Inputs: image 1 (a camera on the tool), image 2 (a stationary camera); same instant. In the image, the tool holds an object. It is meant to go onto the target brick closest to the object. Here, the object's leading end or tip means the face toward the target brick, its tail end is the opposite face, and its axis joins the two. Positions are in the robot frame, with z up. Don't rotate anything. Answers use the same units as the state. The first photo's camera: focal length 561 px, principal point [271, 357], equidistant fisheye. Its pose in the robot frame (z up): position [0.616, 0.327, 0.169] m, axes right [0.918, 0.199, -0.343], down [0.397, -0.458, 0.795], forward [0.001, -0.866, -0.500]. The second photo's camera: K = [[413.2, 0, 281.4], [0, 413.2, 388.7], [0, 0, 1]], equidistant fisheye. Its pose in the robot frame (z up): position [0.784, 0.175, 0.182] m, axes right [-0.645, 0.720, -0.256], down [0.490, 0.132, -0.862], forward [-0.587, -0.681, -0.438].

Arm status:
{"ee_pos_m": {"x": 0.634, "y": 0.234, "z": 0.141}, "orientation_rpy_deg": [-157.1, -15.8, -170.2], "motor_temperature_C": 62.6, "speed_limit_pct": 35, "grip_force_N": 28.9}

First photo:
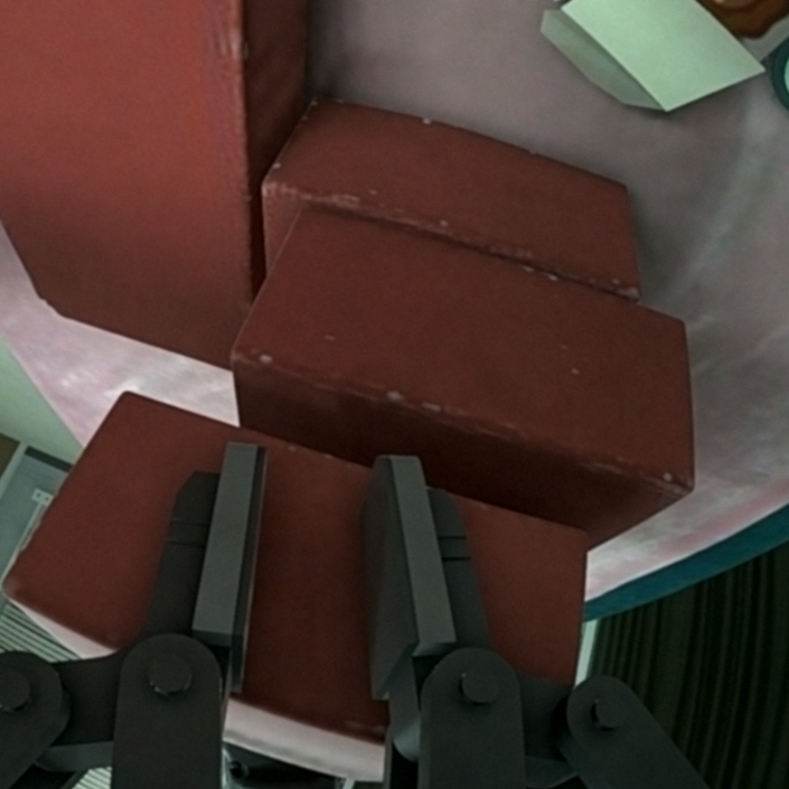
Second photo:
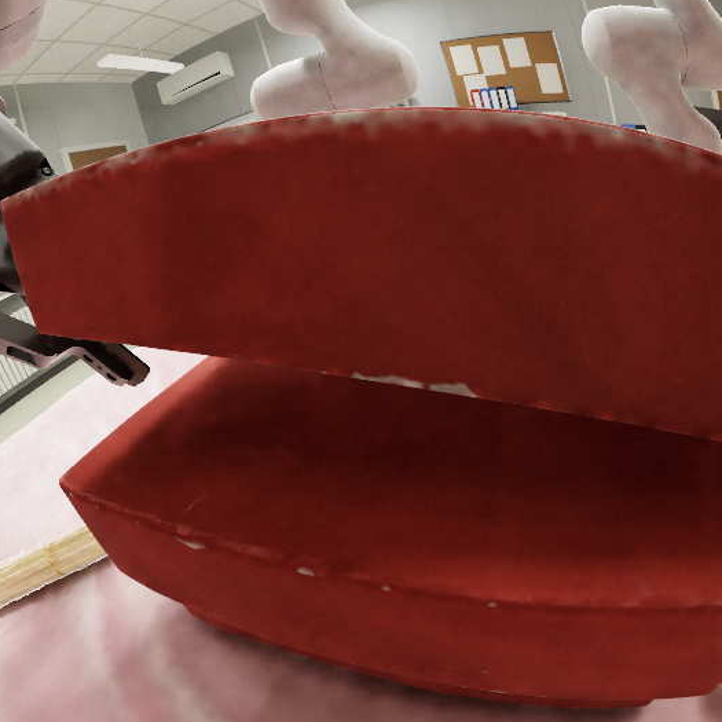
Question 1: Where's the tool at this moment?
{"x": 0.634, "y": 0.234, "z": 0.141}
